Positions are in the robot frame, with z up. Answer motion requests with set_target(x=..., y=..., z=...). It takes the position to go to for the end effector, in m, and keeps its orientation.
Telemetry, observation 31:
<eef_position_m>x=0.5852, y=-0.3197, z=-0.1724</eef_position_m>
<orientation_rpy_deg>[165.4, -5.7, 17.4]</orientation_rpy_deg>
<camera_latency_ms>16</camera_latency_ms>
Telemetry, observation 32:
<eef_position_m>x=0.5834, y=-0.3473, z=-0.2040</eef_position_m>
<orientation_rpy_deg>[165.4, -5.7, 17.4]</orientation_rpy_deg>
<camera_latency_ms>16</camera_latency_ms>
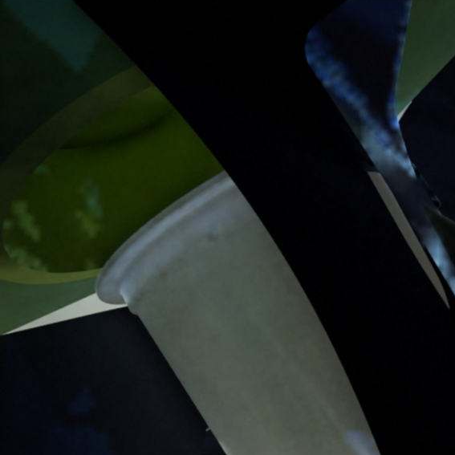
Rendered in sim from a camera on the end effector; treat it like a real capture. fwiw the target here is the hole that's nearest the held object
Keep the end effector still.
set_target(x=0.5834, y=-0.3473, z=-0.2040)
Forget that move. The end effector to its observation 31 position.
set_target(x=0.5852, y=-0.3197, z=-0.1724)
